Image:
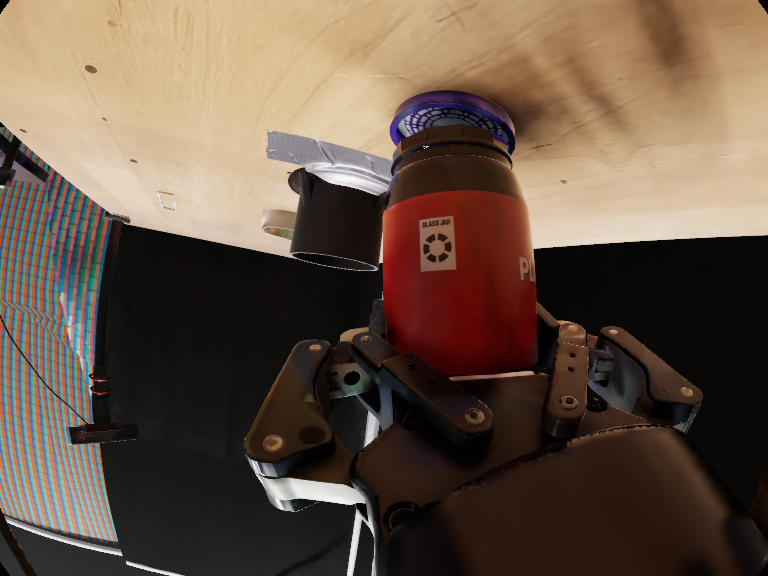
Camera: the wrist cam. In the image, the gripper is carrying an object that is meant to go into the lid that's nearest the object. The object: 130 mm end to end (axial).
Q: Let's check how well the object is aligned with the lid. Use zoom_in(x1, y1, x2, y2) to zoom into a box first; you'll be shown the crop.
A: zoom_in(260, 0, 620, 360)
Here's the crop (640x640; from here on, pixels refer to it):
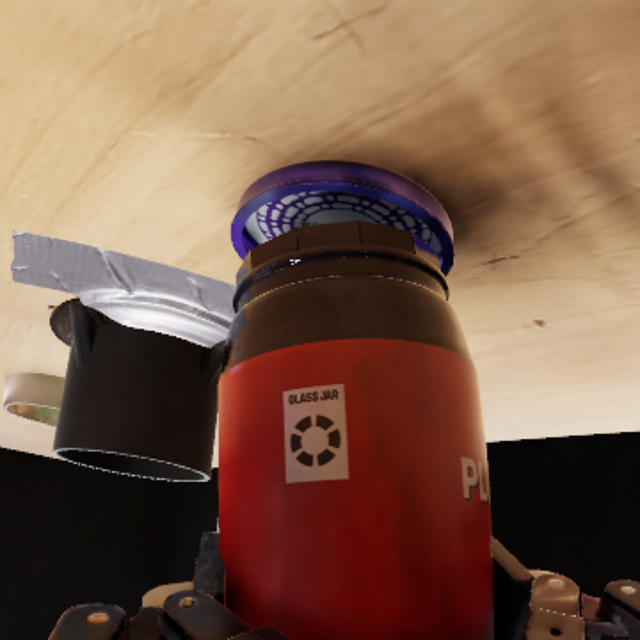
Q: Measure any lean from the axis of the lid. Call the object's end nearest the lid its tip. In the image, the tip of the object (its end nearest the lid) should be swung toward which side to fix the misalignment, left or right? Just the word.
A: right
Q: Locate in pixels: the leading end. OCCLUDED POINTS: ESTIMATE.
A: (338, 273)
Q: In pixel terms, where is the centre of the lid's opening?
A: (341, 250)
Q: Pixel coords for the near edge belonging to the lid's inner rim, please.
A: (346, 191)
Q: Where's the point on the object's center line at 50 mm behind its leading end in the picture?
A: (351, 438)
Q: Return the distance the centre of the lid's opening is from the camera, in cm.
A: 17.8 cm
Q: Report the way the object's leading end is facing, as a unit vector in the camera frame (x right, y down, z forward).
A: [-0.02, -1.00, 0.09]
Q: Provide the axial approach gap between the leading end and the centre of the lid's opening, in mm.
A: 7.5 mm
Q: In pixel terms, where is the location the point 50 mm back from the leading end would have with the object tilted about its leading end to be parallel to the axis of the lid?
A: (320, 436)
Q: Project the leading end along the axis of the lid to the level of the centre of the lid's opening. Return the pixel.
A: (340, 252)
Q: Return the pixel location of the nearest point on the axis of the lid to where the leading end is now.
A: (339, 272)
